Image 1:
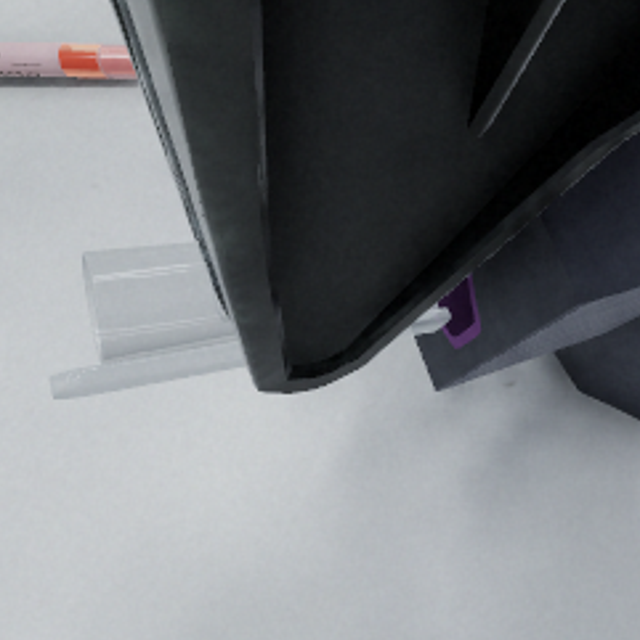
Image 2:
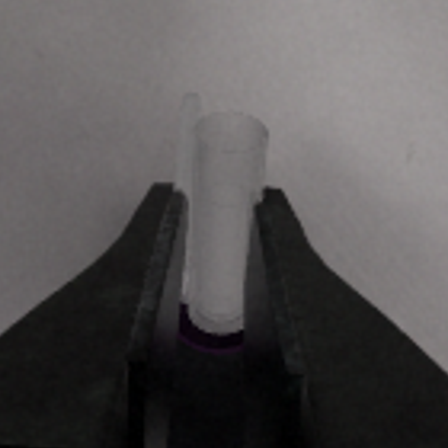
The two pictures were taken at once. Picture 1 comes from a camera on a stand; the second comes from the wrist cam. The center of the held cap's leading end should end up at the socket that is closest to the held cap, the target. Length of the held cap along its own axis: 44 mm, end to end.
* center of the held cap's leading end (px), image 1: (425, 275)
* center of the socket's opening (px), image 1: (439, 271)
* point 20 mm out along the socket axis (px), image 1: (301, 302)
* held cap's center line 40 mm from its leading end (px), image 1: (89, 325)
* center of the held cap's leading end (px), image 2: (211, 308)
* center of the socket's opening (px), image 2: (208, 319)
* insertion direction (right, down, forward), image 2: [-0.09, 0.87, 0.49]
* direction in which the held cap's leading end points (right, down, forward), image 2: [-0.11, 0.82, 0.55]
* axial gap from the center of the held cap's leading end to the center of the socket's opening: 2.0 mm
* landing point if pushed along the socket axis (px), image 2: (210, 317)
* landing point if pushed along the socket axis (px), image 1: (437, 272)
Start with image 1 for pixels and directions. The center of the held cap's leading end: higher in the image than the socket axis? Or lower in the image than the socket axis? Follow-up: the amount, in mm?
0.0 mm
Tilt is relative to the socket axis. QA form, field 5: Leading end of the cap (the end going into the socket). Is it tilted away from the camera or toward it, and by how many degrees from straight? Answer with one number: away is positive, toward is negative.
2.8°
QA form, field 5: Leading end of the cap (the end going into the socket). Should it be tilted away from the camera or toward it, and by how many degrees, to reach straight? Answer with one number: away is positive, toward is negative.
-2.8°
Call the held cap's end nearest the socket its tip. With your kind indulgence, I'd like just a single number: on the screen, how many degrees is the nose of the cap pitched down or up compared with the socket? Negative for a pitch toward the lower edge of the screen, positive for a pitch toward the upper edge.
-3.5°
